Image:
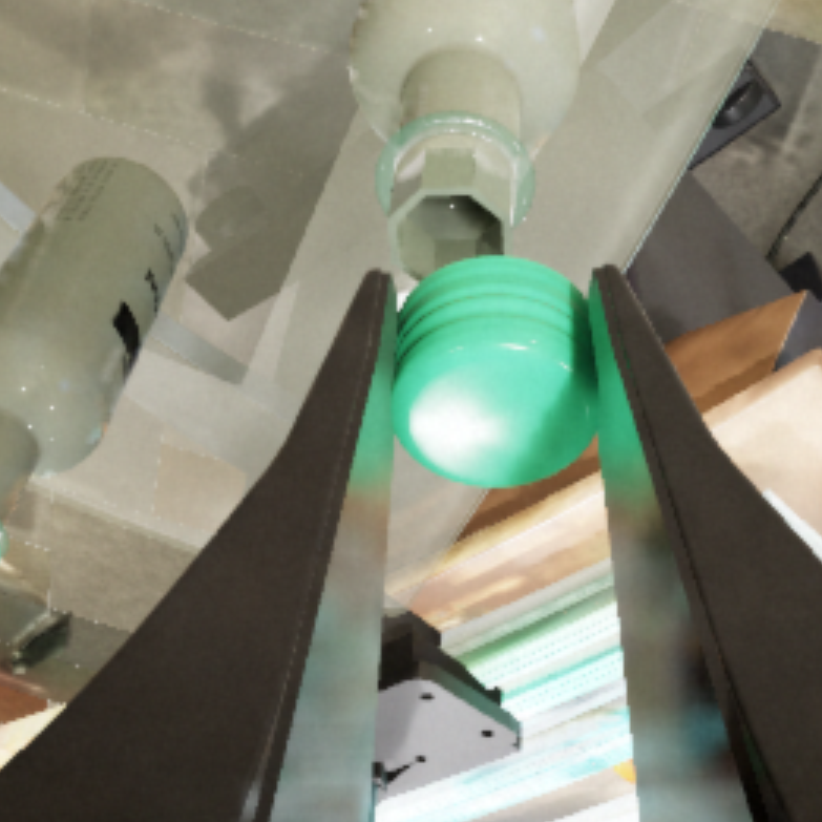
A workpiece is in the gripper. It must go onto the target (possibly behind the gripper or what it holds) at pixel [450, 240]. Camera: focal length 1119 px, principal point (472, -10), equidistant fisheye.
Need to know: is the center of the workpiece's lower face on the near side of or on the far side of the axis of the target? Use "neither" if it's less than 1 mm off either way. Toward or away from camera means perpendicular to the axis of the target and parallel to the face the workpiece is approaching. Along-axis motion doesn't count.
Near side
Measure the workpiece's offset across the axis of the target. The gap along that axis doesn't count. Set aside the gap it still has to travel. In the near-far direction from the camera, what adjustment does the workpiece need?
Move it farther from the camera.
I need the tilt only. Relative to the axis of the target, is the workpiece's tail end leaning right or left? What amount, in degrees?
Right, 1°
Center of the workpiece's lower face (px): (494, 335)
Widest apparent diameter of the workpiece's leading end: 200 px
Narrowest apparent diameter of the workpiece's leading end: 152 px
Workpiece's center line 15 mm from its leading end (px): (496, 414)
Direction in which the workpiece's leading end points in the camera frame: [0.01, -0.37, 0.93]
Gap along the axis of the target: 3.0 cm
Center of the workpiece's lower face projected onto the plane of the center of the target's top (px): (496, 213)
